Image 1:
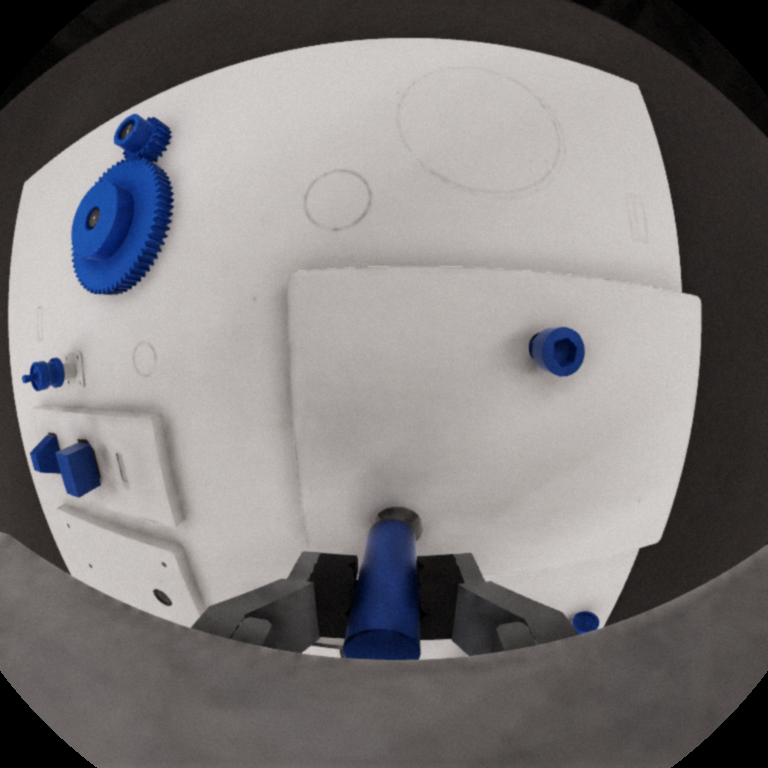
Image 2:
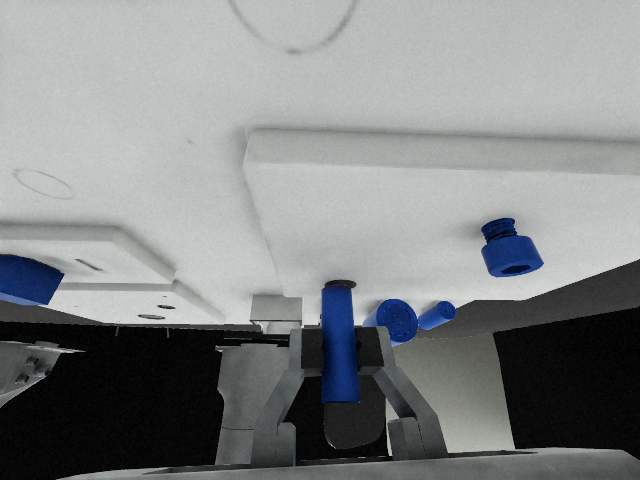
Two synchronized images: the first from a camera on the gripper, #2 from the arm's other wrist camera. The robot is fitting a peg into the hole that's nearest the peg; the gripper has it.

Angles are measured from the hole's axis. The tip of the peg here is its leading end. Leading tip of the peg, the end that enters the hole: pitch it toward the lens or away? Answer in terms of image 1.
Toward the lens

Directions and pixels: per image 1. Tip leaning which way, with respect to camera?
Away from the camera.

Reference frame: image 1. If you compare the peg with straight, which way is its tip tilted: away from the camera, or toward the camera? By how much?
Away from the camera, 5 degrees

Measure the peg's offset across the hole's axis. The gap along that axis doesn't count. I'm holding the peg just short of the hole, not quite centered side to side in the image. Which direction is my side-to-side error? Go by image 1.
Leftward.

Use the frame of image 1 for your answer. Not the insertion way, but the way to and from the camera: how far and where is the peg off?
3.4 mm too far from the camera

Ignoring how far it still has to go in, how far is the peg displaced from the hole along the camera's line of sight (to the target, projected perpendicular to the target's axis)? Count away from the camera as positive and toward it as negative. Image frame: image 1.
+3.4 mm

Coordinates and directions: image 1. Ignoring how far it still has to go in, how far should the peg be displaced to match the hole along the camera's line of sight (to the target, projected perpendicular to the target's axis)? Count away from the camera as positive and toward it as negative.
-3.4 mm
